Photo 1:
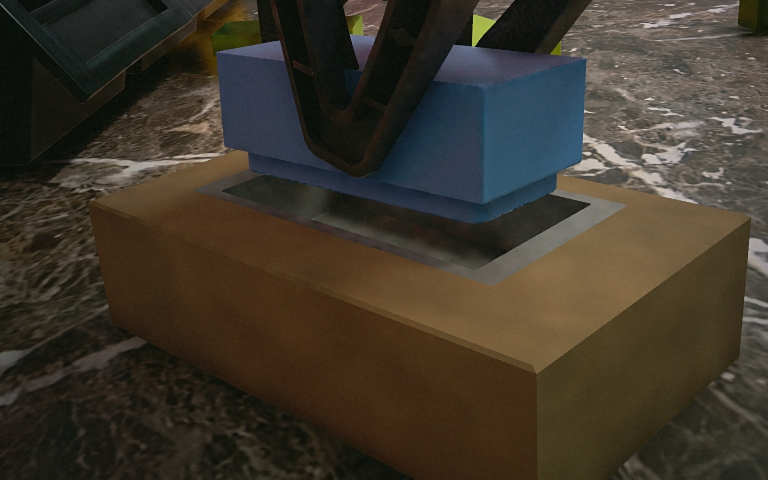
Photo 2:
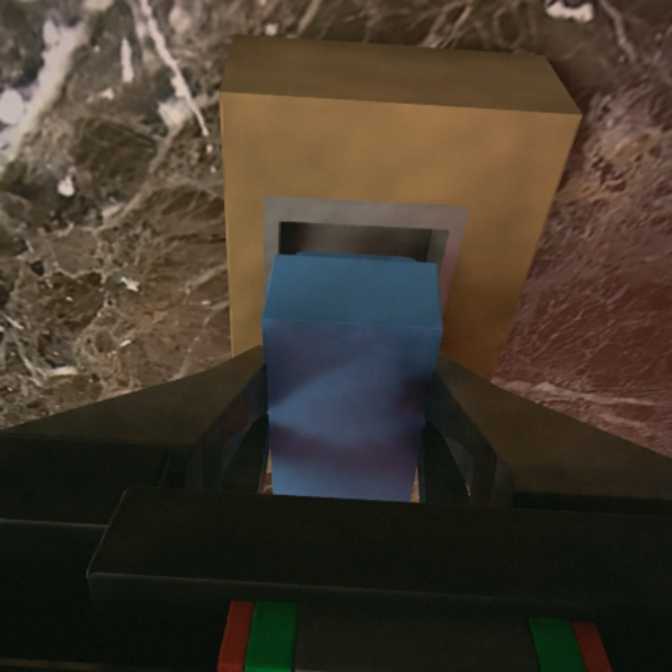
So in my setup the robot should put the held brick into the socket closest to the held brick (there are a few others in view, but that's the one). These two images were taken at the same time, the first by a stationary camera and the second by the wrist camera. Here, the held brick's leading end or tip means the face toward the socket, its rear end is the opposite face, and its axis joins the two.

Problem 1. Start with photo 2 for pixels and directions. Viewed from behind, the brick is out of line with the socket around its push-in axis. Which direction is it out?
Counterclockwise
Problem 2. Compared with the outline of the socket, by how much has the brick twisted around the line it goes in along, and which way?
Anticlockwise, 3°.
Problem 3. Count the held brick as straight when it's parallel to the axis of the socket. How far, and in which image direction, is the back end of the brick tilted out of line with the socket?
4° to the left
